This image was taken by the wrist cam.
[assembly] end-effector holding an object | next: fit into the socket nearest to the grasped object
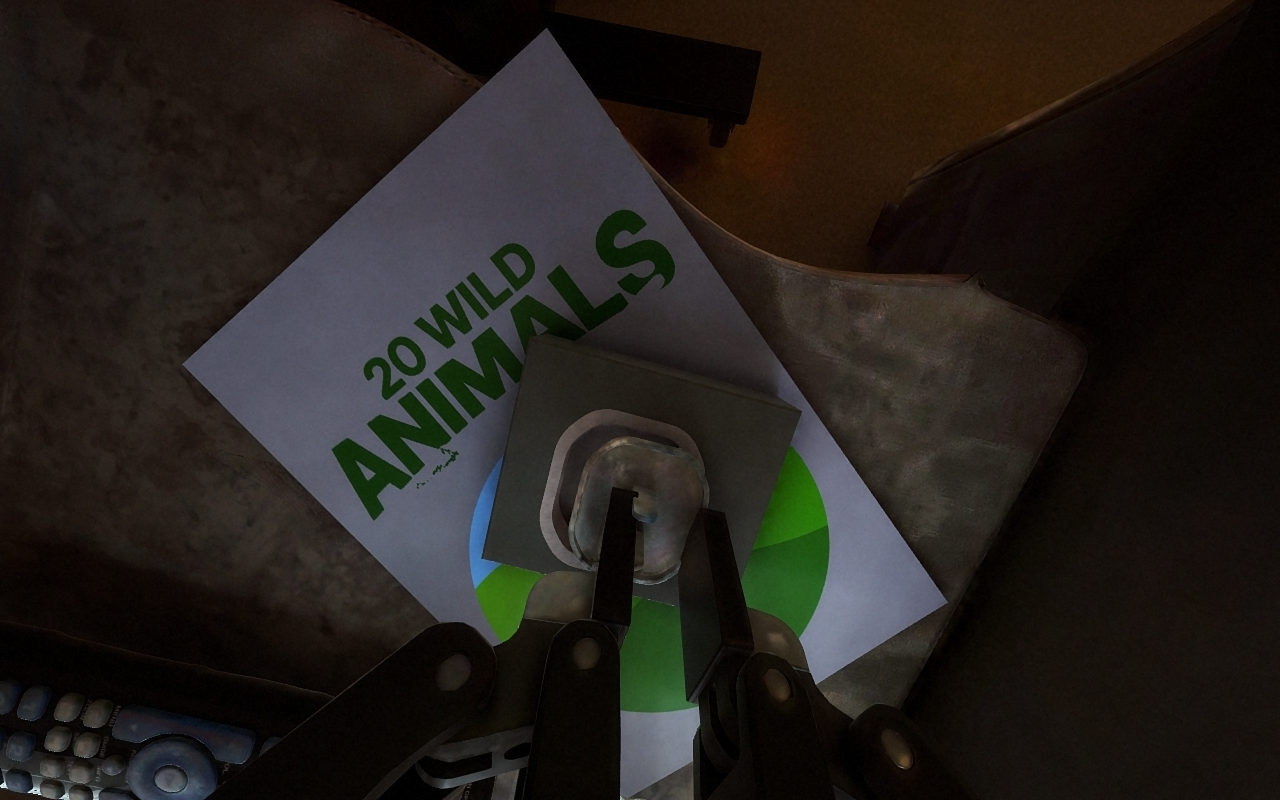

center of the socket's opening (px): x=621, y=498
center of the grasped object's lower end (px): x=638, y=509
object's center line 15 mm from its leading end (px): x=638, y=539
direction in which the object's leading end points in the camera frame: [0.00, -0.21, 0.98]
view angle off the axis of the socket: 25°
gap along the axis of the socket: 7.0 mm
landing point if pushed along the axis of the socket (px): x=638, y=498
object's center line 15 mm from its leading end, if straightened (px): x=637, y=538
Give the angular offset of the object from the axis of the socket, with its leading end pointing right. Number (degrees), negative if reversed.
0
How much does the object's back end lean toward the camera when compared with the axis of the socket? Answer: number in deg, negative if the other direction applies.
-1
